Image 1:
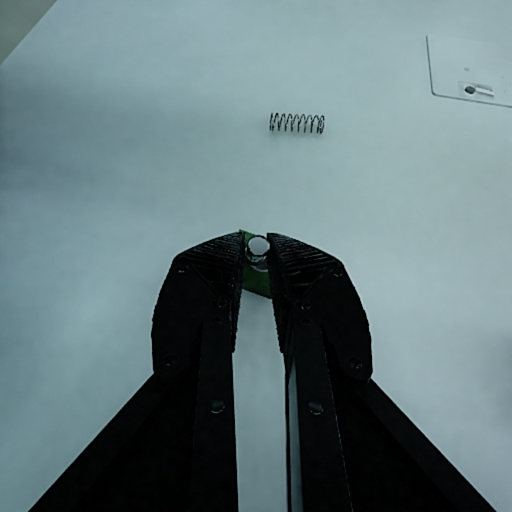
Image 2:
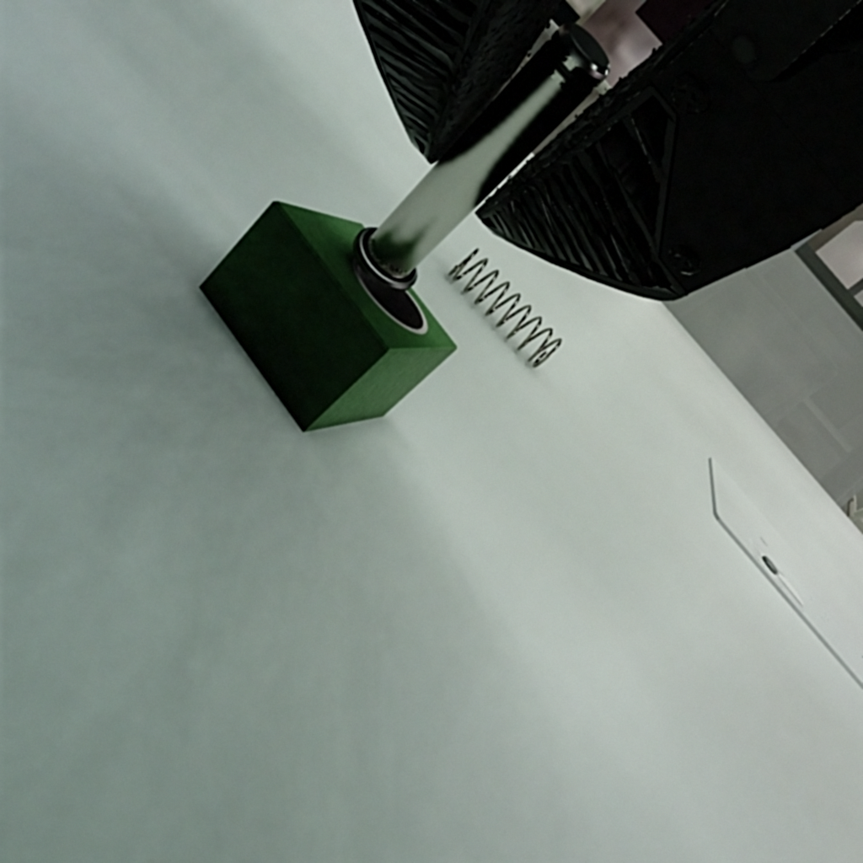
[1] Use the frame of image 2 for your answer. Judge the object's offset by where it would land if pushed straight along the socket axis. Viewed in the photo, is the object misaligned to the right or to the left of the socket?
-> Left

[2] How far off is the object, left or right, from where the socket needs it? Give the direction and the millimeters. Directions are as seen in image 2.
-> 5.8 mm left

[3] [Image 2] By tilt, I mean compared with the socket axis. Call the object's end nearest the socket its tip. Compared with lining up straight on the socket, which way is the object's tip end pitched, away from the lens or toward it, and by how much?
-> Away from the lens, 19°
